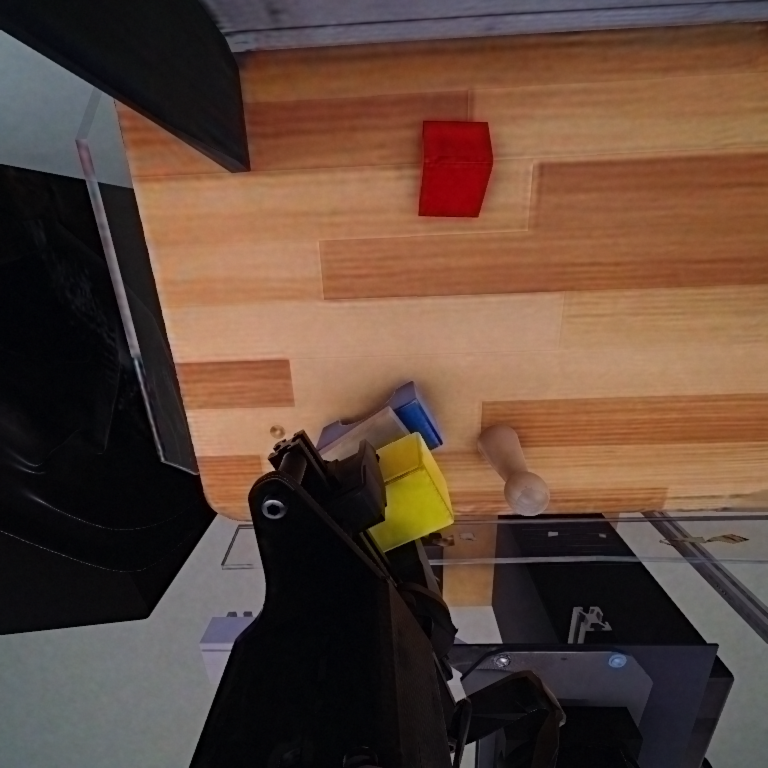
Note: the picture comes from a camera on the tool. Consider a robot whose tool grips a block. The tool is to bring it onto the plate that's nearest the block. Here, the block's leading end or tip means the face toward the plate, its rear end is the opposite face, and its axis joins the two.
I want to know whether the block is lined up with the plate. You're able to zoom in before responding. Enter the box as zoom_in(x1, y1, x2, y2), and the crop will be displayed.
zoom_in(260, 340, 490, 570)
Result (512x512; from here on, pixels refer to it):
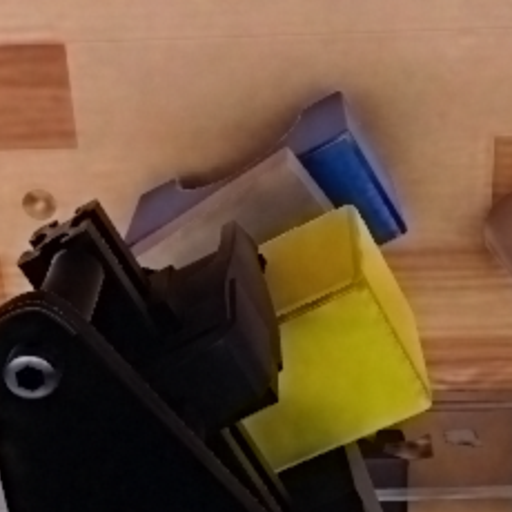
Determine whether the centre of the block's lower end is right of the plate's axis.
no
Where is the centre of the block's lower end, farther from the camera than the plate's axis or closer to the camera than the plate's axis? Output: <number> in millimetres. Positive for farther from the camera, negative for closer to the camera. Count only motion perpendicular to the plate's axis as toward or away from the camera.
-3
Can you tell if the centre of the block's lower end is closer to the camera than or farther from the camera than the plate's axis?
closer
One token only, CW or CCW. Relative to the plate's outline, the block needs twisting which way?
CCW
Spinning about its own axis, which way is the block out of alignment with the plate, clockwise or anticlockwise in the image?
It's out clockwise.
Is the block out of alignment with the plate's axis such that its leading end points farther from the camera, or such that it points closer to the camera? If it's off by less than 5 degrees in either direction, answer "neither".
neither
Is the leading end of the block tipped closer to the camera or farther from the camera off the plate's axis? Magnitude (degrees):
farther, 1 degree
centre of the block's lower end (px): x=247, y=319
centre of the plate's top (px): x=260, y=286
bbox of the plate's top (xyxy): [119, 158, 400, 401]
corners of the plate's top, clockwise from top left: x=119, y=268, x=286, y=158, x=400, y=304, x=237, y=401
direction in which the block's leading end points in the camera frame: [0.02, -0.30, 0.95]
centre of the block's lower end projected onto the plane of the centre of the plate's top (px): x=251, y=272
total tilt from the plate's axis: 1 degree
